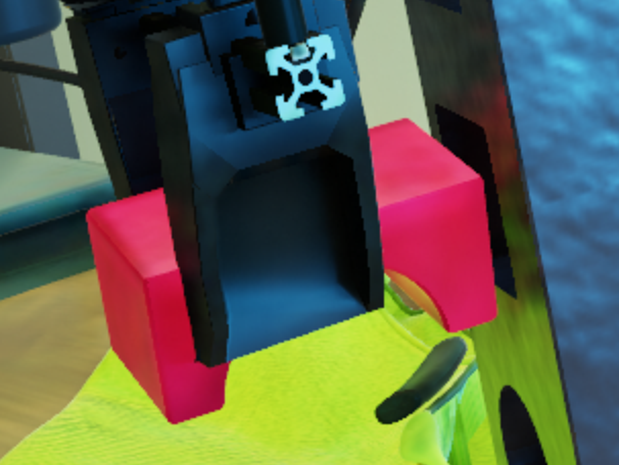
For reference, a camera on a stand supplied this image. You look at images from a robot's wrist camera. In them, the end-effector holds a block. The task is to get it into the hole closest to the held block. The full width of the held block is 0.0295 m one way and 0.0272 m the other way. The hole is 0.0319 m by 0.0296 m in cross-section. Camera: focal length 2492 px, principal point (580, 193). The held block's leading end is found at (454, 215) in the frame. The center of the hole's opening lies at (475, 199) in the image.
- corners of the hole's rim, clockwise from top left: (434, 102), (484, 128), (518, 301), (466, 264)
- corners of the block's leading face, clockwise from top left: (409, 114), (484, 175), (500, 320), (426, 253)
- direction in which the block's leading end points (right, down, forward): [0.88, -0.27, 0.39]
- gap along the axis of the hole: 0.34 cm
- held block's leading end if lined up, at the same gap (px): (455, 204)
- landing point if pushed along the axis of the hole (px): (473, 211)
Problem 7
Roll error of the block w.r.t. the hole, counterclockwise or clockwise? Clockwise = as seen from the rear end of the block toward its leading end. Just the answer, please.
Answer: clockwise
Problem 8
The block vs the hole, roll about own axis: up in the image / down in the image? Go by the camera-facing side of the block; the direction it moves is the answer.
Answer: down
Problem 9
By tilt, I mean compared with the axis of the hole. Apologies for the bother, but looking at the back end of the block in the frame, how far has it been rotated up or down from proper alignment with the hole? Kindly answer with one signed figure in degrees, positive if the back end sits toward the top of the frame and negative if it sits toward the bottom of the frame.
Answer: -2.8°
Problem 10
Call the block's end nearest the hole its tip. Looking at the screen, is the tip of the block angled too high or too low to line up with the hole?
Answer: Too high
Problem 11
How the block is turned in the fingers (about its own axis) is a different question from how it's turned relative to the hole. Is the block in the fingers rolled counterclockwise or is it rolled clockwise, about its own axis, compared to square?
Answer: clockwise
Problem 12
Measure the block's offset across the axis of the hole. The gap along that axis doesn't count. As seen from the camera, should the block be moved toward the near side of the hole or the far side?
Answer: near
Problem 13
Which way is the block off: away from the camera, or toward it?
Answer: away
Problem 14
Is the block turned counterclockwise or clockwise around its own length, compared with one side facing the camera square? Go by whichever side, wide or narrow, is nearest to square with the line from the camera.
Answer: clockwise
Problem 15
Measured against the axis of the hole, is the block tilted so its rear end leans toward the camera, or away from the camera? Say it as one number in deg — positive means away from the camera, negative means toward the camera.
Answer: -7.4
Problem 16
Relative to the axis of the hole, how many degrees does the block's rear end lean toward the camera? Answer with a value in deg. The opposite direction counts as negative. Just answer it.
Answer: +7.4
